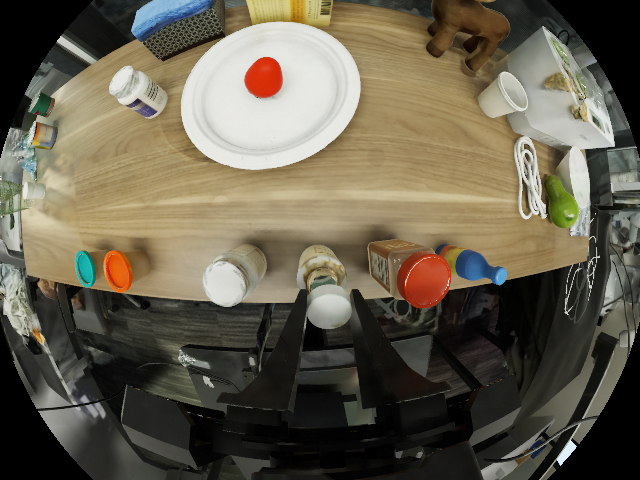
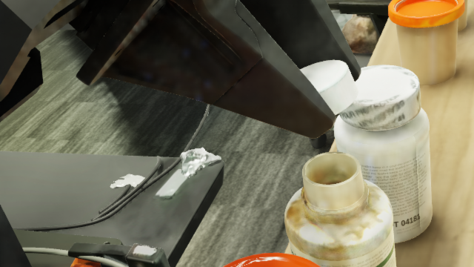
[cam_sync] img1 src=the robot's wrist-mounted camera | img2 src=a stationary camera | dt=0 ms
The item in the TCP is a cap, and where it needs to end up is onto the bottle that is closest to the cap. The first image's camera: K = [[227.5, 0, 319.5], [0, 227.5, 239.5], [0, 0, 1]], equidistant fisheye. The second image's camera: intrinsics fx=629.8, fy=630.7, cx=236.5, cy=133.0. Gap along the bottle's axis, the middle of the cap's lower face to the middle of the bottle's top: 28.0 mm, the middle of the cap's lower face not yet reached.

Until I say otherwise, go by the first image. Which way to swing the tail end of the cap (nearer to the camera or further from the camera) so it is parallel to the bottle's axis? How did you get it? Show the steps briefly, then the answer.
If it were straight, the cap would be seen about 23° from end-on
It's seen about 36° from end-on
Its tail end leans 36 - 23 = 13° further from the camera, so its leading end points nearer to the camera
Final answer: nearer
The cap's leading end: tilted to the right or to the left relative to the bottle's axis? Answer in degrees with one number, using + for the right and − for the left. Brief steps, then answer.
Leading end at (328, 302)
10 mm back along its center line: (329, 312)
If it were straight, that would be at (329, 308)
The difference has a component of 1.2 px to the left
At about 1.73 px/mm, that's 1.2 / 1.73 = 0.7 mm
Its tail end leans asin(0.7 / 10) = 4° that way, so its leading end points to the right
Final answer: 4
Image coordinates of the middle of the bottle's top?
(324, 288)
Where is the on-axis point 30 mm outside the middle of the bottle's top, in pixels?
(328, 303)
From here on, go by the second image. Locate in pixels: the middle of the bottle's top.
(330, 168)
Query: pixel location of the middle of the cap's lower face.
(321, 104)
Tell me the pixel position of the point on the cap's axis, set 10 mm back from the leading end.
(311, 80)
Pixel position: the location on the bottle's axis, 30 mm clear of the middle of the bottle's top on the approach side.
(320, 99)
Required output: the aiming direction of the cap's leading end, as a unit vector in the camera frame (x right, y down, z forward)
[0.40, 0.83, 0.39]
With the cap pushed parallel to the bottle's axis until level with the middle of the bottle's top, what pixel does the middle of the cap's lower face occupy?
(330, 168)
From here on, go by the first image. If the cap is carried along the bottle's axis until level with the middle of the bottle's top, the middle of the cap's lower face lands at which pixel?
(324, 288)
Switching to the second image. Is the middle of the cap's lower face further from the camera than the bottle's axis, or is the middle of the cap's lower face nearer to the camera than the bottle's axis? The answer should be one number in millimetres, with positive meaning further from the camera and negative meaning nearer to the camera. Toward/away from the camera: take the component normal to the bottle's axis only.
-0.3
